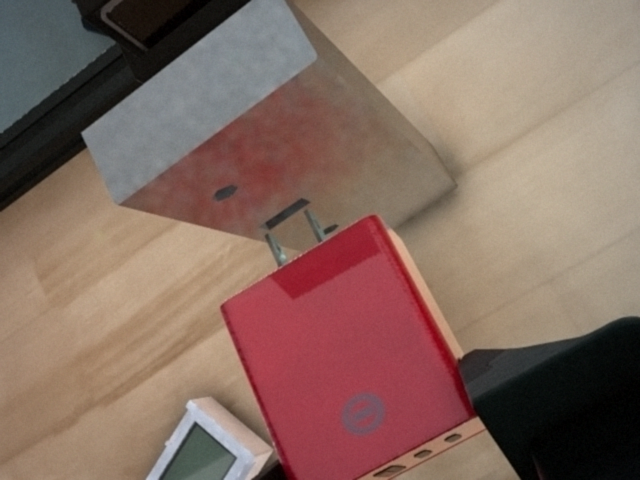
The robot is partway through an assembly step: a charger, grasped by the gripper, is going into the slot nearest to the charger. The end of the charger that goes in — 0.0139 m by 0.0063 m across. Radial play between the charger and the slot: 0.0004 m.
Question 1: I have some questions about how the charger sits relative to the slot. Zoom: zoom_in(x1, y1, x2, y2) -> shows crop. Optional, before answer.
zoom_in(160, 110, 430, 380)
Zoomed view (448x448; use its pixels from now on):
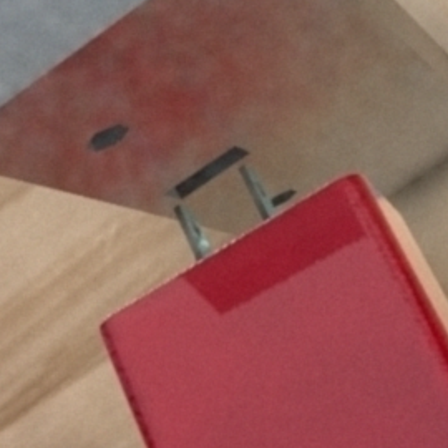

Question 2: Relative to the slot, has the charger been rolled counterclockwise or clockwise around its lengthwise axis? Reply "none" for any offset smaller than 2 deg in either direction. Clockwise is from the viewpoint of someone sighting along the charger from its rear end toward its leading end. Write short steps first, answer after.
Across its leading end, its midline runs from [179, 210] to [249, 167]
Matched to the slot, that would run from [181, 211] to [248, 166]
So it's rolled about 4° clockwise
Answer: clockwise

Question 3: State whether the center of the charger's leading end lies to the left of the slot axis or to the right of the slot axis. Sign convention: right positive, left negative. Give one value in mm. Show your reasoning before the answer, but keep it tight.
Leading end at [214, 189], slot at [207, 173]
Gap along the axis ≈ 3.2 mm
Pushed straight in, it lands at [205, 173]
Its miss has a component of 1.4 px left
Scale that way ≈ 6.03 px/mm
Offset = 1.4 / 6.03 = 0.2 mm
Answer: -0.2

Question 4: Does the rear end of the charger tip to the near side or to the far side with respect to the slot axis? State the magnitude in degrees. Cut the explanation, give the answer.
near side, 9 deg

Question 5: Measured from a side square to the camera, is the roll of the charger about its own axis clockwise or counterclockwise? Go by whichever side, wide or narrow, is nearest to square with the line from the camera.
counterclockwise

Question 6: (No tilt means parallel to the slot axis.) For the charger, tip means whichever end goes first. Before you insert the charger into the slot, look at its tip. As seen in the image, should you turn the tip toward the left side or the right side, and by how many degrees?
The left side, 3 degrees

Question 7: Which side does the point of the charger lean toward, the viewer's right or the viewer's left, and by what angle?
The viewer's right, 3°

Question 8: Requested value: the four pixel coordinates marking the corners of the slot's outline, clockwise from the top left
[163, 194], [234, 145], [251, 152], [181, 199]

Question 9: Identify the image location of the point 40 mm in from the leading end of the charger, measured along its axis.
[314, 401]

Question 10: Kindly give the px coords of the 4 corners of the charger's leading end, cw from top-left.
[171, 205], [242, 161], [257, 173], [187, 216]

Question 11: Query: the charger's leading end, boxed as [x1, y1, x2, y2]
[171, 161, 257, 216]

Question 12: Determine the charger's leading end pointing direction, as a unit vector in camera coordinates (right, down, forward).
[-0.40, -0.81, 0.43]

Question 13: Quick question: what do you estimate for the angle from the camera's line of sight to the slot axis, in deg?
71 deg

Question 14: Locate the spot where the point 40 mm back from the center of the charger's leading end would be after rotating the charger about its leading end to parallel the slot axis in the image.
[330, 402]
